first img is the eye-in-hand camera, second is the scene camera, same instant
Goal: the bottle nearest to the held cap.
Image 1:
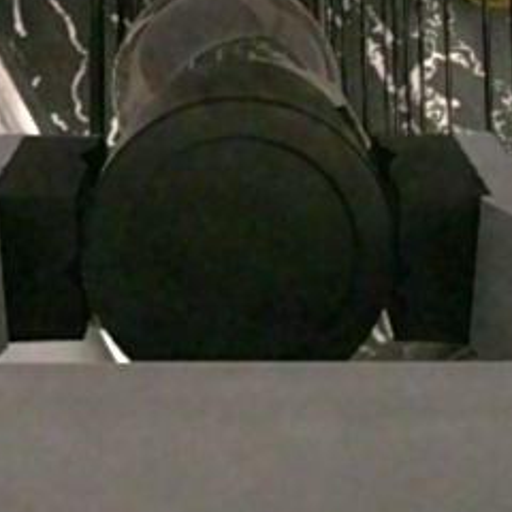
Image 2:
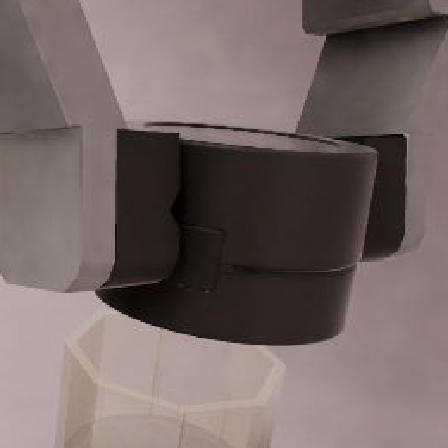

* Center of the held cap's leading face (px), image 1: [239, 176]
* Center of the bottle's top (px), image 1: [277, 165]
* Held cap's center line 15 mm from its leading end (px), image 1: [238, 222]
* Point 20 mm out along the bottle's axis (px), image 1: [302, 204]
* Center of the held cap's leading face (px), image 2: [214, 303]
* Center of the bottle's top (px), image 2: [173, 352]
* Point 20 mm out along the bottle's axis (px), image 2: [193, 213]
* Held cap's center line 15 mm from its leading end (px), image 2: [230, 194]
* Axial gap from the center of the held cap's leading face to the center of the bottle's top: 6 mm
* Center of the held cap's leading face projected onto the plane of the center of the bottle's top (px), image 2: [207, 343]
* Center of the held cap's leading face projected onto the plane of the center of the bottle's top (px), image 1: [235, 166]
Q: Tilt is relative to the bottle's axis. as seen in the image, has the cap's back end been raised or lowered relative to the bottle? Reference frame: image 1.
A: it's been lowered.
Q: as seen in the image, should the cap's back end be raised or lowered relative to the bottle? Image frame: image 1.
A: it should be raised.
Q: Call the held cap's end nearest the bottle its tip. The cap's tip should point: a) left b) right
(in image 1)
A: a
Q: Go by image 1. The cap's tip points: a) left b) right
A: b
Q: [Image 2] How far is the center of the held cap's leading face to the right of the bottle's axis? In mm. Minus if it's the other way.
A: +4
